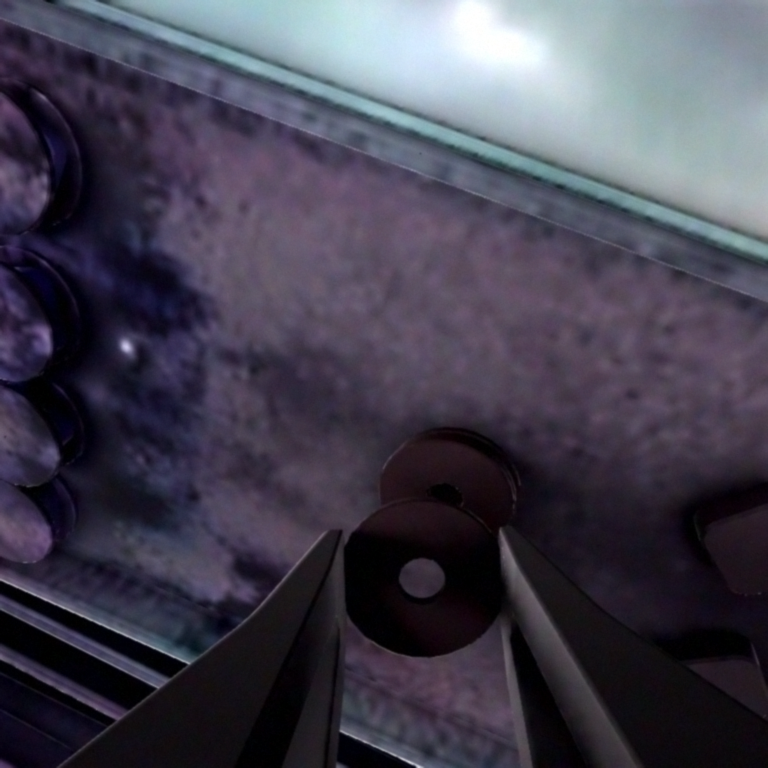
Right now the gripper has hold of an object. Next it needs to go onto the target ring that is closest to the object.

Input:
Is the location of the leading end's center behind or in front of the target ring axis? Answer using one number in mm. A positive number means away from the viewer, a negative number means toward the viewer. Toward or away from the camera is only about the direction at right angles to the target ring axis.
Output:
-2

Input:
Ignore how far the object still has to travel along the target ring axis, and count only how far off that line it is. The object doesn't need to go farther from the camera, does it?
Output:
Yes, it does.

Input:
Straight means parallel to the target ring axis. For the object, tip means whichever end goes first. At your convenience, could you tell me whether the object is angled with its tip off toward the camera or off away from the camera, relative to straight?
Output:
Away

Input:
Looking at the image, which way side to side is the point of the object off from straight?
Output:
Left

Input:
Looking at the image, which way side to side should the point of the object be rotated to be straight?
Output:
Right
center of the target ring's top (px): (443, 499)
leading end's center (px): (421, 575)
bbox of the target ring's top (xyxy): [378, 441, 513, 554]
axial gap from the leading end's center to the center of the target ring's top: 26 mm
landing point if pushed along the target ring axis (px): (444, 490)
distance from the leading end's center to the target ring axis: 2 mm
